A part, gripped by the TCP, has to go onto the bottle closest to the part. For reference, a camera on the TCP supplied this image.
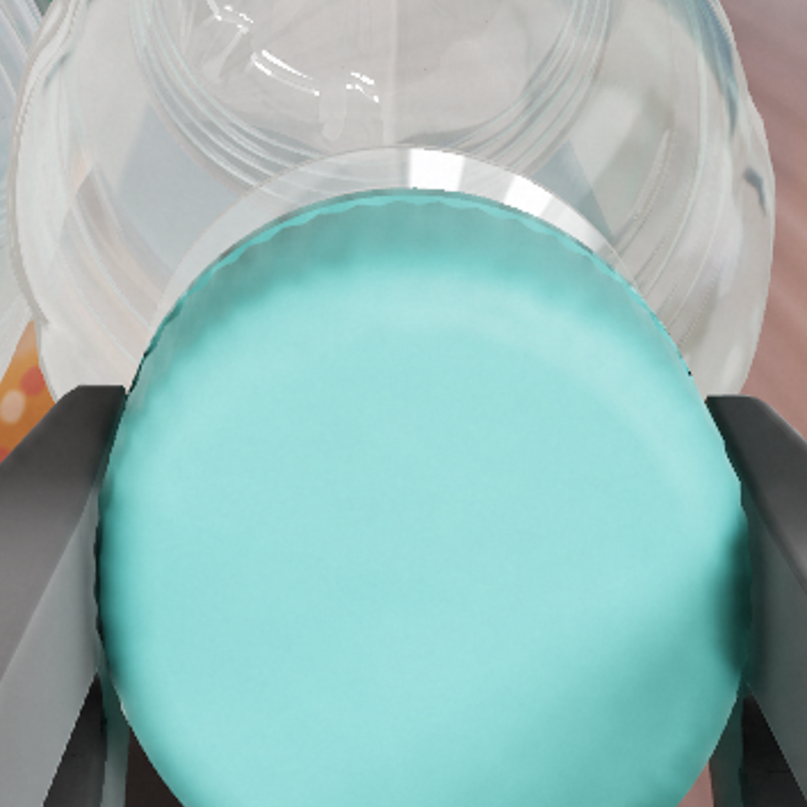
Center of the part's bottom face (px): (411, 482)
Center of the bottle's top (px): (402, 411)
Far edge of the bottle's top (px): (424, 669)
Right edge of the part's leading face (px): (711, 463)
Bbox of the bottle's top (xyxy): [136, 148, 672, 668]
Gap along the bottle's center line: 15.2 mm
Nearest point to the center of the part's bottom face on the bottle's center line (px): (411, 519)
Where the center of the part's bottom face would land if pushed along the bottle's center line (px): (402, 378)

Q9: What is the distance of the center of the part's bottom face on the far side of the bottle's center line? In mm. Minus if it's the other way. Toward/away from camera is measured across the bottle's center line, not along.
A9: -2.0

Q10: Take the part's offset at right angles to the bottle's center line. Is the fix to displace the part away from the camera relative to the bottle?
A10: Yes

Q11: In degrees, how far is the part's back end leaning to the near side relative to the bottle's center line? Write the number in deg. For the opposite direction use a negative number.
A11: 5

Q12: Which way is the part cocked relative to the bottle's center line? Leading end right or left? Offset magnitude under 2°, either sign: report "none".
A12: none
